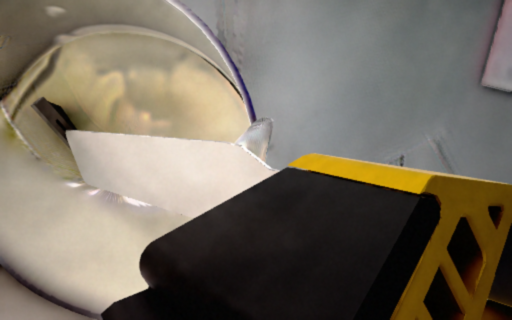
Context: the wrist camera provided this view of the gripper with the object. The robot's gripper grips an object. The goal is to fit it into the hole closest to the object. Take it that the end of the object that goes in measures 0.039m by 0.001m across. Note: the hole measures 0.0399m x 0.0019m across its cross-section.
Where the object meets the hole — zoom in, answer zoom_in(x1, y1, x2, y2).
zoom_in(20, 100, 170, 250)
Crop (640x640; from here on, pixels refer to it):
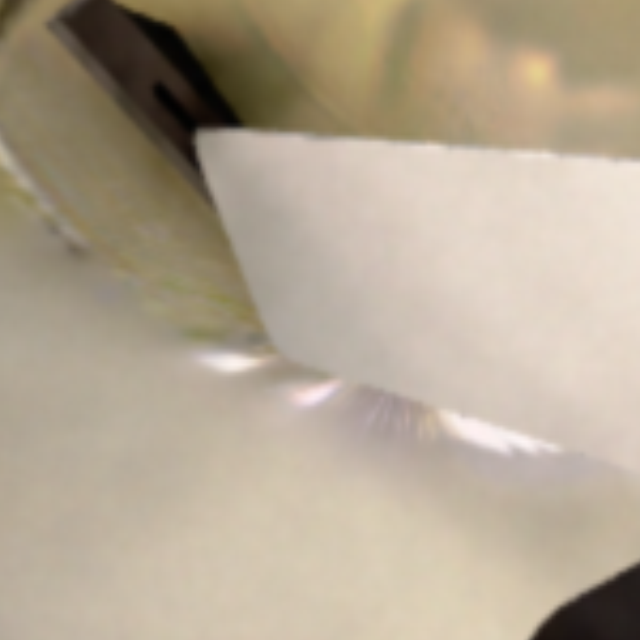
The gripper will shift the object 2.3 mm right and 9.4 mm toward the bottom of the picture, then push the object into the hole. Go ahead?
No. That move goes the wrong way. Swing the object's rear end 4 deg left, pivoting on its leading end. Twist it 20 deg counterclockwise, as seen from its rear end. Move the object 2.3 mm right and 9.4 mm toward the top of the picture. Then slide it straight in.
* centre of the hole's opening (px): x=241, y=181
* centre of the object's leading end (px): x=233, y=241
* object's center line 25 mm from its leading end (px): x=282, y=252
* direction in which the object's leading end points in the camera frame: [-0.55, -0.07, 0.83]
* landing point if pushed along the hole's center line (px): x=227, y=240
